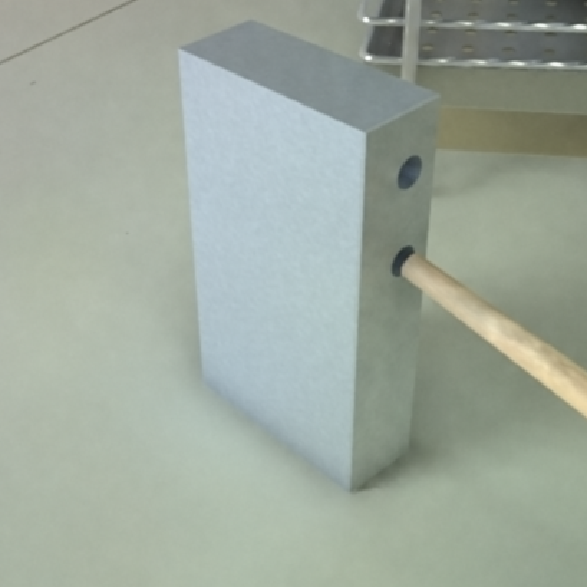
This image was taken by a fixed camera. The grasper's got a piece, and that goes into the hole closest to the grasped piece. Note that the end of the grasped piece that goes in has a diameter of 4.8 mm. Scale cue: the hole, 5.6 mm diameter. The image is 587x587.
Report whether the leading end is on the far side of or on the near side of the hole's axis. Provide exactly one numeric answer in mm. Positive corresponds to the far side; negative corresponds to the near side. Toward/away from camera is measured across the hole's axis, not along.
-2.2
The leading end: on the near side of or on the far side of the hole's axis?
near side
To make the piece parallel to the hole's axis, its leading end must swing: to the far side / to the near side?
far side
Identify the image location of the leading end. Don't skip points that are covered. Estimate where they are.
(409, 263)
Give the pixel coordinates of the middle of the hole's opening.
(402, 261)
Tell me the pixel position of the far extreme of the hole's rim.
(410, 265)
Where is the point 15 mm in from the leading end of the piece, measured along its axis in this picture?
(483, 318)
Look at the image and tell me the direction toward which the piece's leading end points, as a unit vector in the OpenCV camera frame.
[-0.65, -0.57, 0.50]
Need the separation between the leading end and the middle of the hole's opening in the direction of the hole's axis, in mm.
2.6
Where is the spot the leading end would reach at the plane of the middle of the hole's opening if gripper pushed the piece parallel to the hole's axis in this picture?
(397, 256)
